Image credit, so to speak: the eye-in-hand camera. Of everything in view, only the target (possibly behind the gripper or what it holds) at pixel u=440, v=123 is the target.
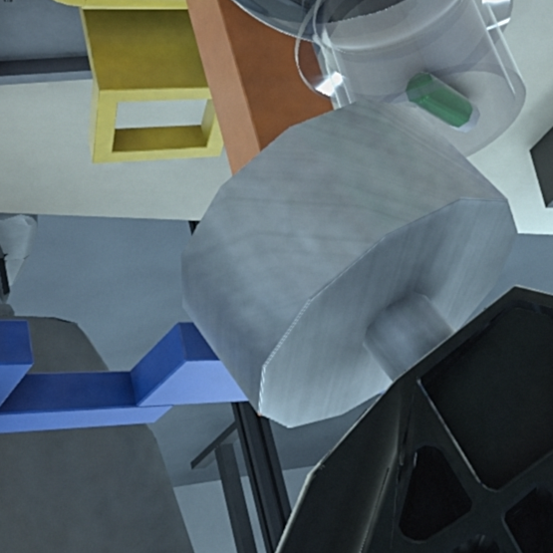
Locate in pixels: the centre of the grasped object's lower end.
(310, 221)
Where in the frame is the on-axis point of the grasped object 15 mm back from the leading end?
(379, 302)
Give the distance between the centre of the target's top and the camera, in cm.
12.3 cm
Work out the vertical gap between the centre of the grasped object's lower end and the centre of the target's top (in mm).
10 mm
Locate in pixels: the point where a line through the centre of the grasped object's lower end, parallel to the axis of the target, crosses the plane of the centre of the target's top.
(290, 155)
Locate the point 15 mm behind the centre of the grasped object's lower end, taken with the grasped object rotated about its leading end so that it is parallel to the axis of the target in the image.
(341, 325)
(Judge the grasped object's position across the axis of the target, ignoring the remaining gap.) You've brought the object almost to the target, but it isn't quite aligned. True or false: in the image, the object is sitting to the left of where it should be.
True
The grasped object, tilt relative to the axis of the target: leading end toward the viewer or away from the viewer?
Away
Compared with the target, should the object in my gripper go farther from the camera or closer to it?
It should go farther from the camera.
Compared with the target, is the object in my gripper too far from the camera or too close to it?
It's too close to the camera.
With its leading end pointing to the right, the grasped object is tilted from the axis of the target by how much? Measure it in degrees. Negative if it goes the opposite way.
-21
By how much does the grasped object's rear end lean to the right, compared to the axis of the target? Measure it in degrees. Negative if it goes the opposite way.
21
